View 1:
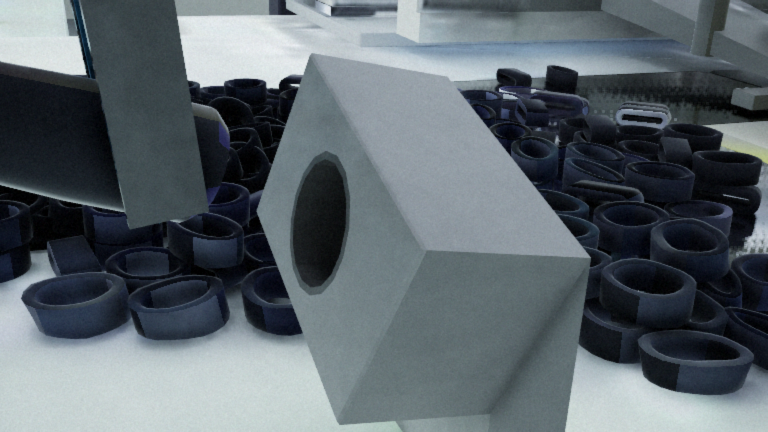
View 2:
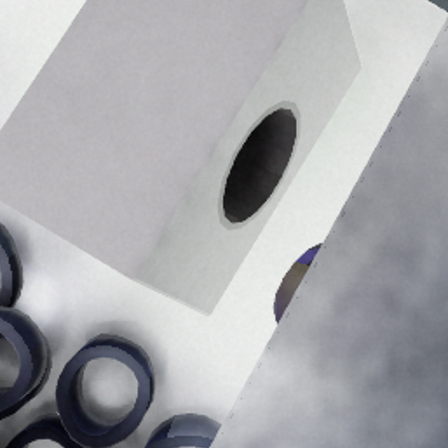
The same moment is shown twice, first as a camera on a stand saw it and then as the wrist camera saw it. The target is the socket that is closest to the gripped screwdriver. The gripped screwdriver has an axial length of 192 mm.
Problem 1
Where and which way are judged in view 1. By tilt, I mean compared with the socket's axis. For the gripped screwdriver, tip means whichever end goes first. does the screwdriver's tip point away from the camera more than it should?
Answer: yes

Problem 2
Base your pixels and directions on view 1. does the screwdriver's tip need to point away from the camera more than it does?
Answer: no

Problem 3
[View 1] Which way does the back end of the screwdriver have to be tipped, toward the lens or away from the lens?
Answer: Away from the lens

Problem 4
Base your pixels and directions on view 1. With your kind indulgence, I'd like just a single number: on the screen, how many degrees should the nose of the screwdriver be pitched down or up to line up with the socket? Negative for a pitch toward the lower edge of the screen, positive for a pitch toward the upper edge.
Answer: +7°

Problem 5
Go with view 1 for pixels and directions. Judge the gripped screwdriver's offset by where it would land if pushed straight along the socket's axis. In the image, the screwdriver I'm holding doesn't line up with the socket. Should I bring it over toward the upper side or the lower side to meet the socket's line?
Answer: lower

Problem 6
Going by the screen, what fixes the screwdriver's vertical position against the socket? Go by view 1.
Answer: Bring it lower

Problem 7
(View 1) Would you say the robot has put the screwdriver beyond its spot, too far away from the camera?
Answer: Yes

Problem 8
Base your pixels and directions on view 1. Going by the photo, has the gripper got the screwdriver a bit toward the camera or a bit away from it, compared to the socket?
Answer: A bit away from the camera, 13.6 mm.

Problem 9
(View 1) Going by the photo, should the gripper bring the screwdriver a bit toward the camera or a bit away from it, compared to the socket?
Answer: A bit toward the camera, 13.6 mm.
